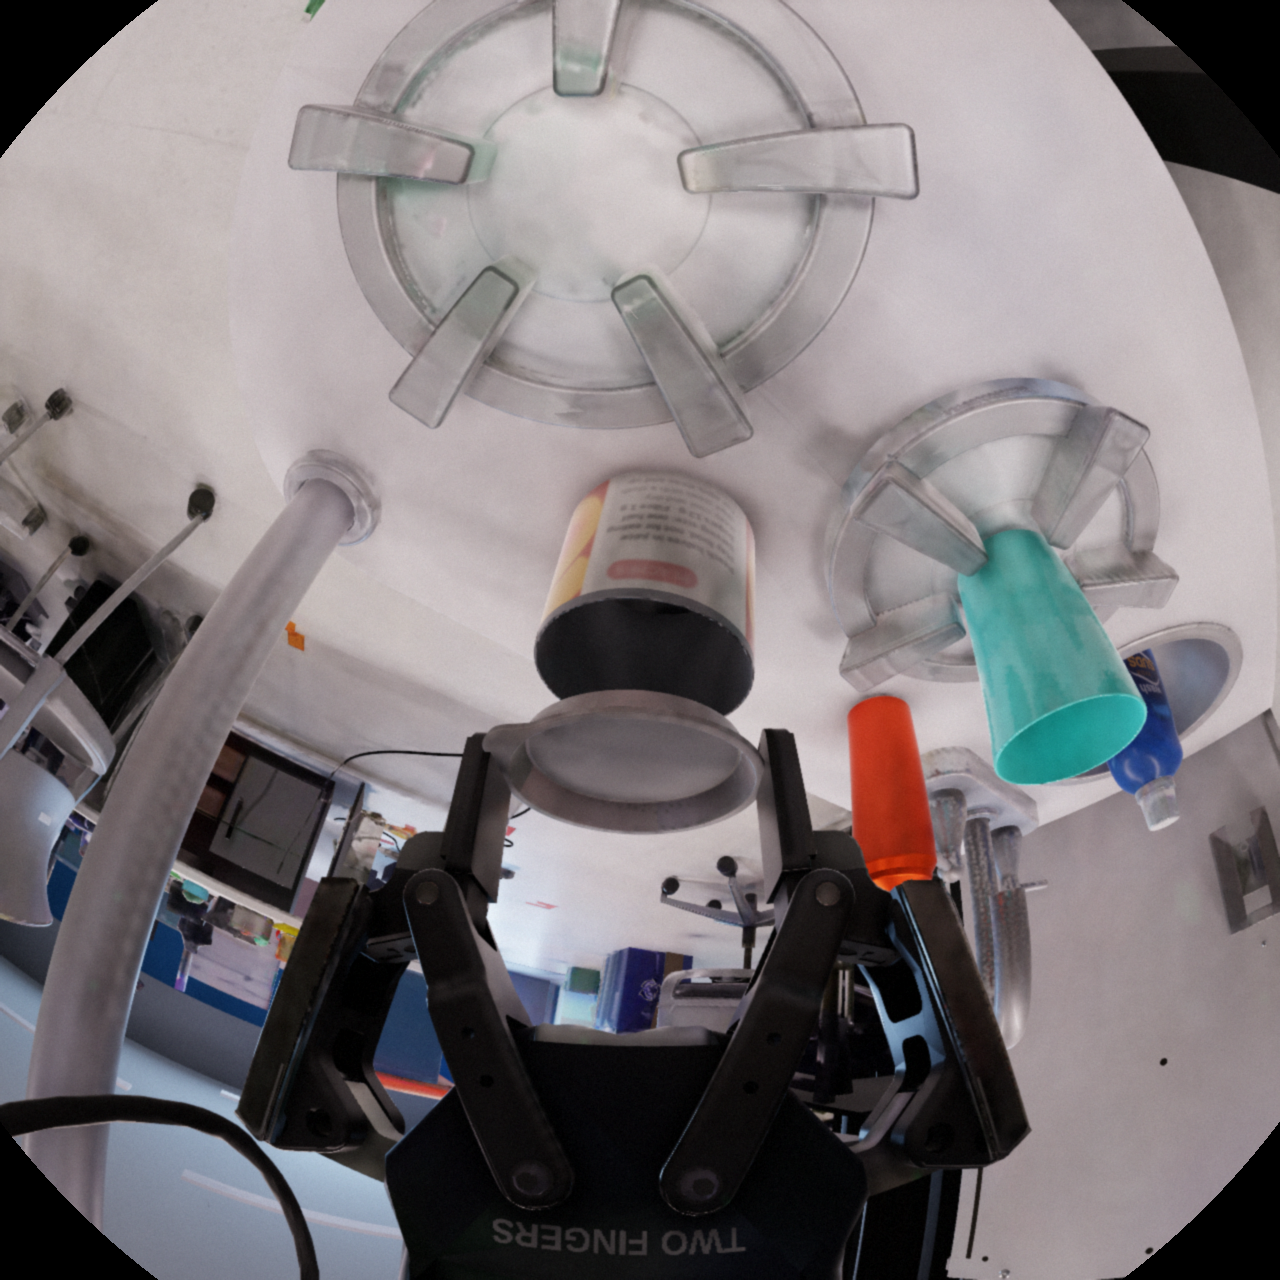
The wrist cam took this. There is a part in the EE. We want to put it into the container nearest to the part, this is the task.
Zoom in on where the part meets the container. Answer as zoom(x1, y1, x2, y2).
zoom(400, 490, 860, 950)
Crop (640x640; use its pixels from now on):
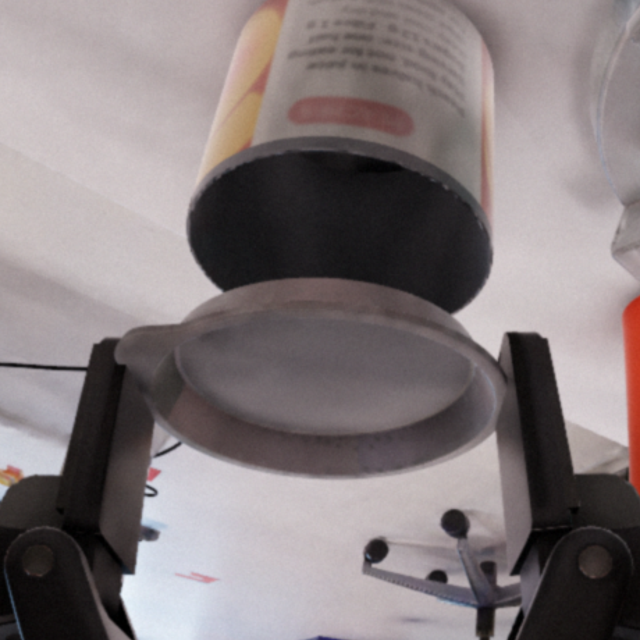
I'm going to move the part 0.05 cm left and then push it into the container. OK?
Not yet. Swing the part's back end 5 degrees left, pivoting on its leading end. Then make that move, and push it straight in.
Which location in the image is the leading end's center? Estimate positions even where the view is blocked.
(324, 367)
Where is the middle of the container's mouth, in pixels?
(337, 257)
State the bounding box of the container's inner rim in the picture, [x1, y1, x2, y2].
[191, 151, 488, 335]
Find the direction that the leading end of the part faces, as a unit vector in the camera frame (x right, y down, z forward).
[0.04, -0.75, 0.66]
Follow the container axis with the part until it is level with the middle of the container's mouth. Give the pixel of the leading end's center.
(340, 257)
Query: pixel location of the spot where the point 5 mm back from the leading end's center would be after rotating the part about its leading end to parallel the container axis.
(320, 391)
